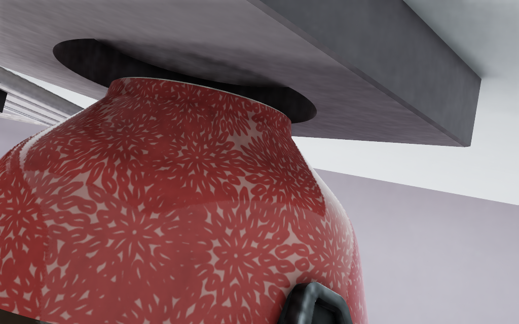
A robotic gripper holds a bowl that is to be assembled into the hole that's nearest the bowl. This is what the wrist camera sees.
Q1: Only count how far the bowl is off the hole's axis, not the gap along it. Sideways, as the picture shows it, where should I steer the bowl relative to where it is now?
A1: Further left

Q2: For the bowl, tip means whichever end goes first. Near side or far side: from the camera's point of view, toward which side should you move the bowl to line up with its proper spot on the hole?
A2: Near side
